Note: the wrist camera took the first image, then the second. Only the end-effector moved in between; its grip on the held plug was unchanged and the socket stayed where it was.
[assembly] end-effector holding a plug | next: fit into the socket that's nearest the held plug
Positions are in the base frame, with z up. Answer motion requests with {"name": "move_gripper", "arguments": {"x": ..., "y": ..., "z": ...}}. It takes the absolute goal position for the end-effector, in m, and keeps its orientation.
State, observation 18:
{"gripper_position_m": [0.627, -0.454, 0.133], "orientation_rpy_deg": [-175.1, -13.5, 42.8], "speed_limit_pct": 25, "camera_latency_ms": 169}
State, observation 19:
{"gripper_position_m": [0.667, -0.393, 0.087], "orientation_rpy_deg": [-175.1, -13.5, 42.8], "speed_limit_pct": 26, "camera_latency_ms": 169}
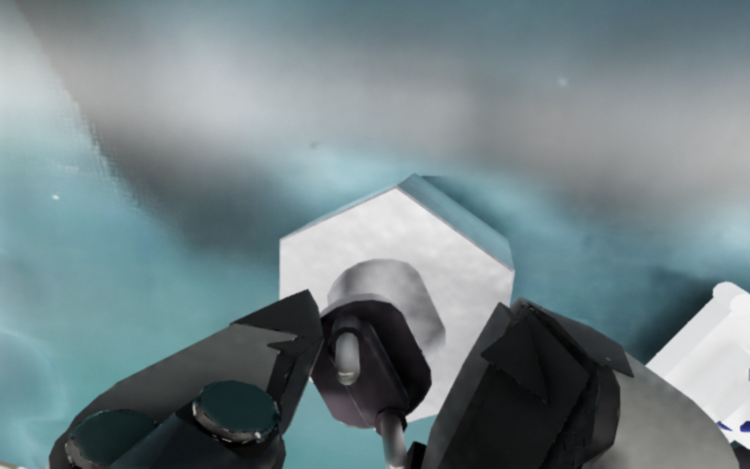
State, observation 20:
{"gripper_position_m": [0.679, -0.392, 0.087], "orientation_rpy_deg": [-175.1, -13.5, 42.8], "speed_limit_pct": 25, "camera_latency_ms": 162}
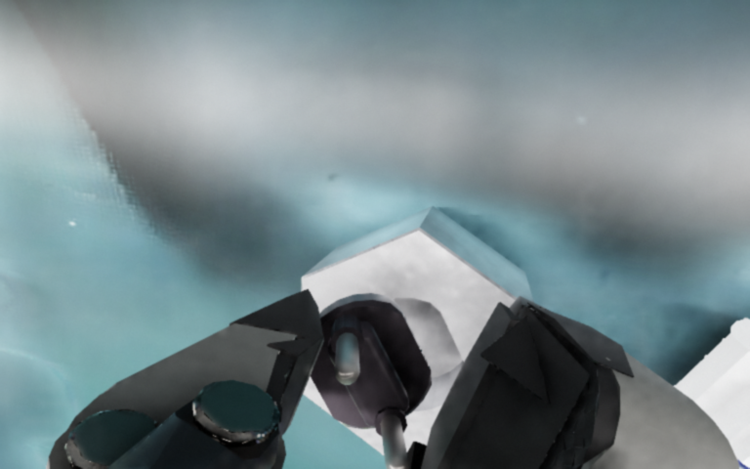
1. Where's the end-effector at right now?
[0.679, -0.392, 0.087]

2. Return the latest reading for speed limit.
25%
